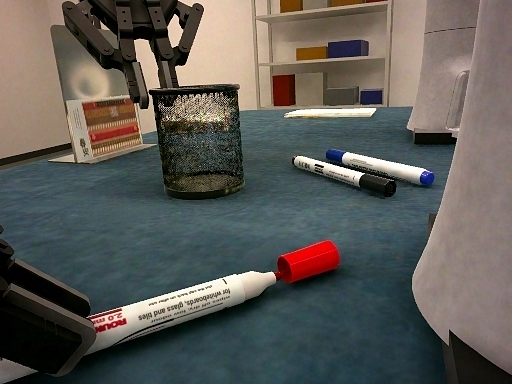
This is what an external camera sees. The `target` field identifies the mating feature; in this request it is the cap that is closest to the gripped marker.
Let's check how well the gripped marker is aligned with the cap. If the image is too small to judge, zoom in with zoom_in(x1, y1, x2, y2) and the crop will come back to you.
zoom_in(230, 220, 330, 320)
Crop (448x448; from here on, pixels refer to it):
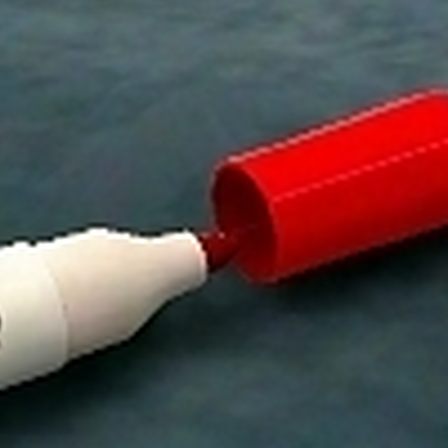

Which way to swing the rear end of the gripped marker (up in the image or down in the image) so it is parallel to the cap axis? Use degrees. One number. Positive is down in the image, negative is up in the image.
1

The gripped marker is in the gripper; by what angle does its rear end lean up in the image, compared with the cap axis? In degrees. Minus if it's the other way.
1

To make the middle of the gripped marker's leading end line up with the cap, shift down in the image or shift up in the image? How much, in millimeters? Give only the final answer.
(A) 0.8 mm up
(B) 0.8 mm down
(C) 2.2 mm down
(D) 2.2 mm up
D

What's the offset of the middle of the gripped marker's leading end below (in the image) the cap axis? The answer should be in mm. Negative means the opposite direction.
2.2

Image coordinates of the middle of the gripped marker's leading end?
(236, 244)

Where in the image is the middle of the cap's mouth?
(244, 222)

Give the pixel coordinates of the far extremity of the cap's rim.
(220, 230)

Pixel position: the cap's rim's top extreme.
(226, 168)

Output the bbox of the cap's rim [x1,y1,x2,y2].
[214, 167, 275, 276]

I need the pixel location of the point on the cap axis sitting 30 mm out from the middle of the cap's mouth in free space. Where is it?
(20, 297)

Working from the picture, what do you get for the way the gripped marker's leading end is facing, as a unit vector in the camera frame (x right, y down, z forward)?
[0.88, -0.17, 0.45]

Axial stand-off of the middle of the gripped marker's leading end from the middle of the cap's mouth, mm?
2.3 mm

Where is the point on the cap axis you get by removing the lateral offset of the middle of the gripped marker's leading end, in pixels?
(228, 227)

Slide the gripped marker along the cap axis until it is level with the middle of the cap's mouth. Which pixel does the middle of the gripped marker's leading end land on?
(252, 239)
